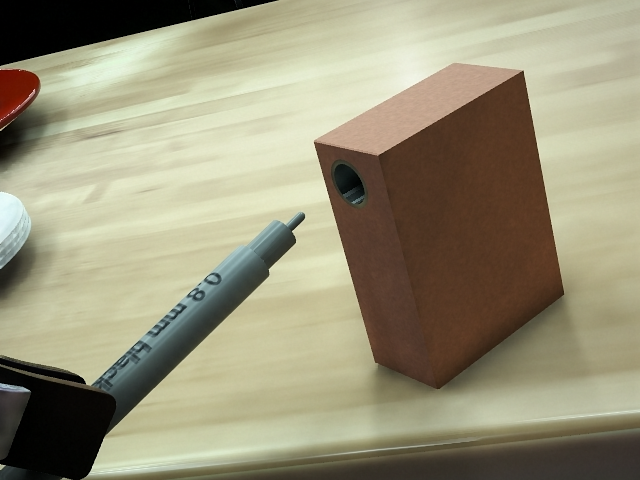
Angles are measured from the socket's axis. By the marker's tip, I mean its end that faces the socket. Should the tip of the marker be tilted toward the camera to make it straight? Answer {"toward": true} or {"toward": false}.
{"toward": false}
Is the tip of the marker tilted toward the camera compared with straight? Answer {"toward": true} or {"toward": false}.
{"toward": true}
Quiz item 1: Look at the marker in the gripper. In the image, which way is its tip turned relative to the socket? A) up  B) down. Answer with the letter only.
A
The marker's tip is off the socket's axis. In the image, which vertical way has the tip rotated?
Up
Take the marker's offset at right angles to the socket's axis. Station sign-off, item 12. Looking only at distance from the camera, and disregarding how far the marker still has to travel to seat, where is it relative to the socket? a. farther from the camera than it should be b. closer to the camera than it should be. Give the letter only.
a
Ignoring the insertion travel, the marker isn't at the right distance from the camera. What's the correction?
Bring it closer to the camera.
